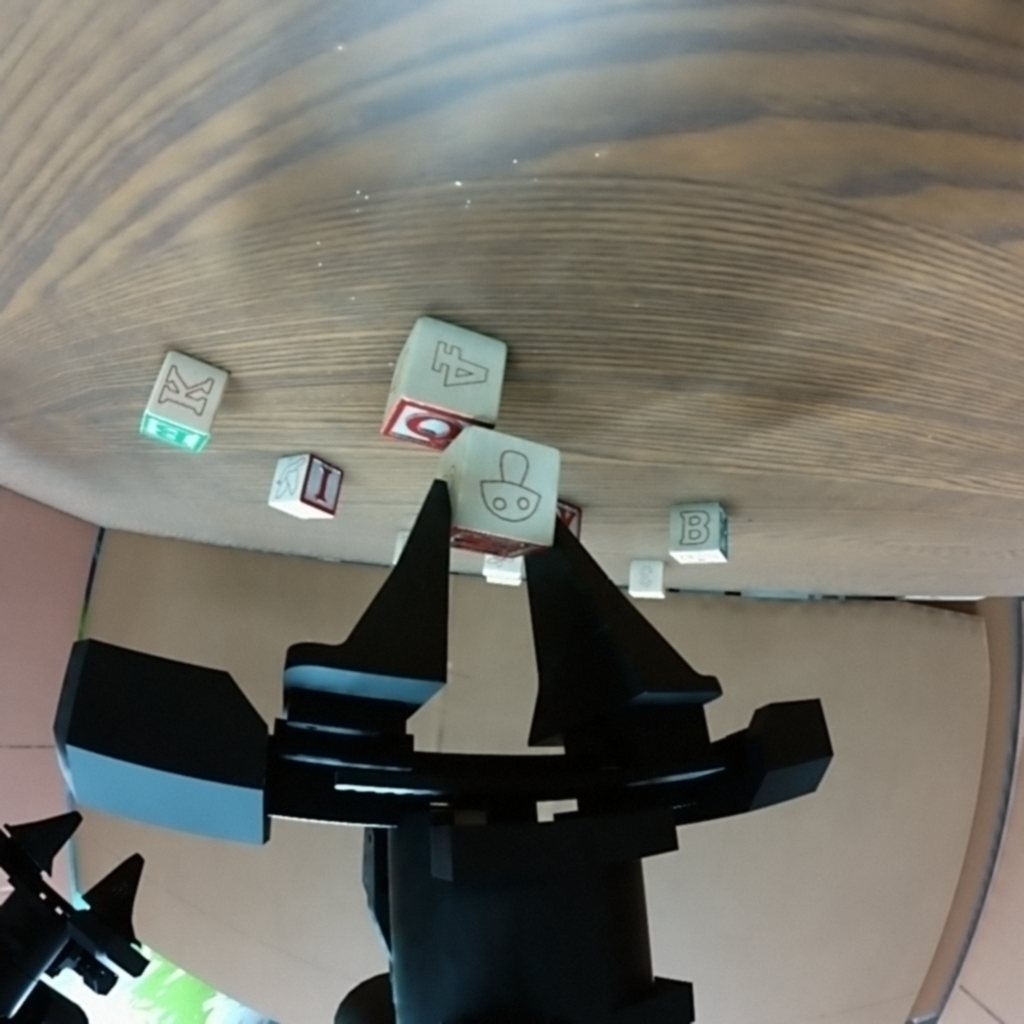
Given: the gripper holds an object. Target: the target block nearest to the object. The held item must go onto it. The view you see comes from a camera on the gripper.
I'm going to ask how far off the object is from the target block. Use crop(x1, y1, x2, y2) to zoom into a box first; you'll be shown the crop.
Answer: crop(260, 300, 670, 710)
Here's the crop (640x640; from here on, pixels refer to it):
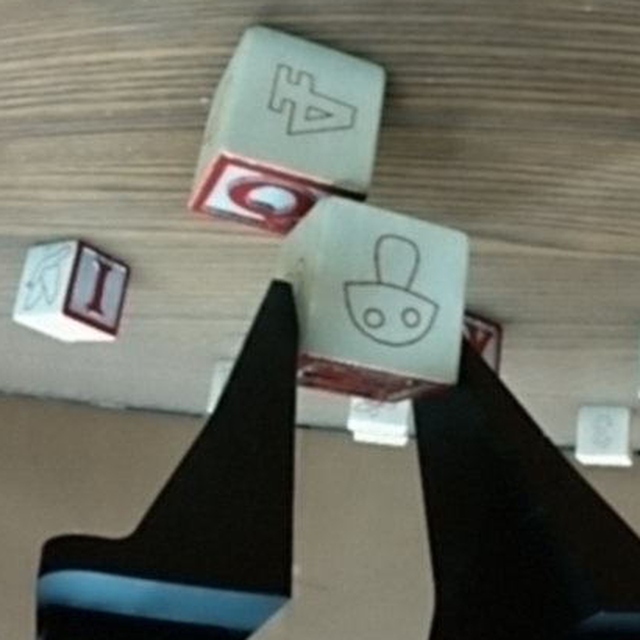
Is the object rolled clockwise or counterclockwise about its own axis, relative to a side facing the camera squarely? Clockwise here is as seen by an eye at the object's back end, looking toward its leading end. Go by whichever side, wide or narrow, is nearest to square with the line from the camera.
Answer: Clockwise
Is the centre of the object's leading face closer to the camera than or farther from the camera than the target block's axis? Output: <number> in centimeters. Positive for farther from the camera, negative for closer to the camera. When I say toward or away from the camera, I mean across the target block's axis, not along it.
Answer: 0.18
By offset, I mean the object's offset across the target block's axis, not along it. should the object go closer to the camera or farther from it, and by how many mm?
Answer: closer to the camera, 1.8 mm
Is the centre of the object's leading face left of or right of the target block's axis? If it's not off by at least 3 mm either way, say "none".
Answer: Right
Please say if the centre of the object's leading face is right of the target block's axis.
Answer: Yes
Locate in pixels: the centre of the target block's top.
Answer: [272, 203]
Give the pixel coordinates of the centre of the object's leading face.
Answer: [371, 236]
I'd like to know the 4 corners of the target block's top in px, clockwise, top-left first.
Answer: [217, 152], [372, 196], [317, 245], [185, 210]
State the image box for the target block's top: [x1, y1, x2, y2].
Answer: [185, 152, 372, 245]
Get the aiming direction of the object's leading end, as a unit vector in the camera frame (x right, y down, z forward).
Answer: [0.11, -0.96, 0.26]
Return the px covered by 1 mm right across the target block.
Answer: 5.0
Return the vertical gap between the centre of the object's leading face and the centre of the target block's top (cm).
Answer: 0.31 cm
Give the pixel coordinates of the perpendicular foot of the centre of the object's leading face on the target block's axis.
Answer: [270, 217]
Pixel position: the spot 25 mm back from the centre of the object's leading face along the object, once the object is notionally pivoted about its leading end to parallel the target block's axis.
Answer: [356, 357]
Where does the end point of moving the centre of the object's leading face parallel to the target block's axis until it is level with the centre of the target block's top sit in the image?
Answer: [373, 222]
